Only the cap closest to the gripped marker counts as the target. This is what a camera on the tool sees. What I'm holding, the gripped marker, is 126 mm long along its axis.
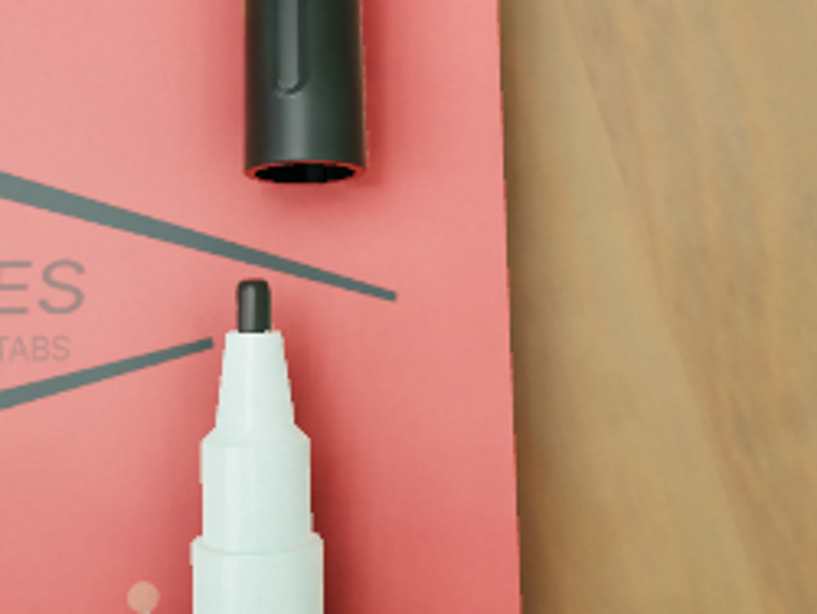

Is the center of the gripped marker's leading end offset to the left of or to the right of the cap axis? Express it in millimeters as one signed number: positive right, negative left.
-6.2

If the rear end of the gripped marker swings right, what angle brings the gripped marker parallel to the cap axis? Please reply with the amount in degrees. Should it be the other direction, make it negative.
0.0

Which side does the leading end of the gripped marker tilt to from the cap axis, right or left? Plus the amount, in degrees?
0.0 degrees

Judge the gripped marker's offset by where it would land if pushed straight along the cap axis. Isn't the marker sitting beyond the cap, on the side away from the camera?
No

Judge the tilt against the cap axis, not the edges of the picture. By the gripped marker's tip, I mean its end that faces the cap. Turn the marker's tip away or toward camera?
away

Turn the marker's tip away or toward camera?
away
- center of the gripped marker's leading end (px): (253, 278)
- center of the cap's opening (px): (305, 173)
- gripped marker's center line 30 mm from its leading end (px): (257, 548)
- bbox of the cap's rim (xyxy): [255, 163, 355, 183]
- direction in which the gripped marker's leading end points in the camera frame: [-0.02, -1.00, 0.03]
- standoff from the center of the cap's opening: 13.6 mm
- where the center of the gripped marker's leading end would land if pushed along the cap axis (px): (251, 160)
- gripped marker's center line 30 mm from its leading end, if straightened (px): (256, 553)
